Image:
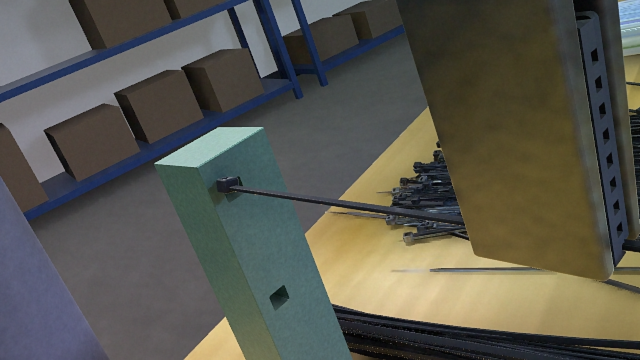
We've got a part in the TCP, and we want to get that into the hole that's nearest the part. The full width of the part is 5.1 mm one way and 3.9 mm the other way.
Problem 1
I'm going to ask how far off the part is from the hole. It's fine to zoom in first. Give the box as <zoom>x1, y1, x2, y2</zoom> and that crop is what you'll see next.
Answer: <zoom>180, 140, 280, 240</zoom>
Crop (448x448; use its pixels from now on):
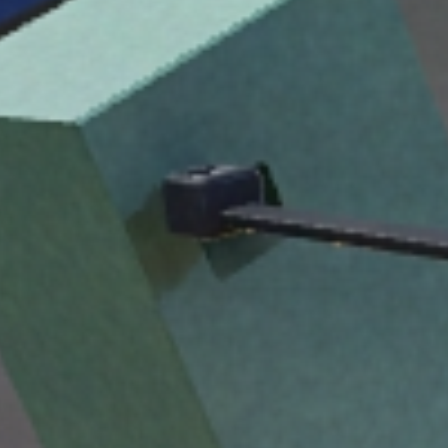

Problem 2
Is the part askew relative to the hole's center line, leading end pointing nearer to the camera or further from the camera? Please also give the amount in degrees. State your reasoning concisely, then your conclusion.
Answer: If it were straight, the part would be seen about 34° from end-on
It's seen about 33° from end-on
Its tail end leans 34 - 33 = 1° nearer to the camera, so its leading end points further from the camera
Answer: further, 1 deg

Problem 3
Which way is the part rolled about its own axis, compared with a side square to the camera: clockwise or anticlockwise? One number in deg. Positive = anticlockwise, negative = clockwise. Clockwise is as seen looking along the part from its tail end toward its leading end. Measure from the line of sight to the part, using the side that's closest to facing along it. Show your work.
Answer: Across its leading end, its midline runs from (187, 169) to (195, 226)
Square to the camera, that would run from (195, 168) to (187, 226)
So it's rolled about 19° anticlockwise
Answer: 19

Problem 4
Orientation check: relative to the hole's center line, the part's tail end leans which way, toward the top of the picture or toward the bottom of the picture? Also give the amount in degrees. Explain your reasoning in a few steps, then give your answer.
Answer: Leading end at (191, 197)
20 mm back along its center line: (372, 222)
If it were straight, that would be at (375, 218)
The difference has a component of 4.3 px toward the bottom of the picture
At about 16.36 px/mm, that's 4.3 / 16.36 = 0.3 mm
Its tail end leans asin(0.3 / 20) = 1° that way, so its leading end points toward the top of the picture
Answer: down, 1 deg

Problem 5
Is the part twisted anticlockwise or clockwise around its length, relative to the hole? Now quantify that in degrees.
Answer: clockwise, 17 deg

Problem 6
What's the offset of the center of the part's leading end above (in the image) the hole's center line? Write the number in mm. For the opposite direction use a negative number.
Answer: 1.2

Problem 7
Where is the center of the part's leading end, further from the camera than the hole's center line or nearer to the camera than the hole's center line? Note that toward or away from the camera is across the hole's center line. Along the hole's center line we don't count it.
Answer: nearer

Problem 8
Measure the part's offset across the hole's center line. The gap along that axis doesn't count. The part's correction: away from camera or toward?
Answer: Away from the camera.
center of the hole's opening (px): (241, 221)
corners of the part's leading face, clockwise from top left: (155, 176), (219, 161), (227, 218), (163, 234)
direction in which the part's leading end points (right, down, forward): [-0.67, -0.07, 0.74]
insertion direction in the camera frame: [-0.68, -0.06, 0.73]

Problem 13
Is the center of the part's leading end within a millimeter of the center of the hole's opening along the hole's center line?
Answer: yes
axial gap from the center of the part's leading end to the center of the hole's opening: 0.5 mm
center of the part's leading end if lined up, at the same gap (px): (245, 221)
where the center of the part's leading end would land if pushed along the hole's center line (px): (187, 197)
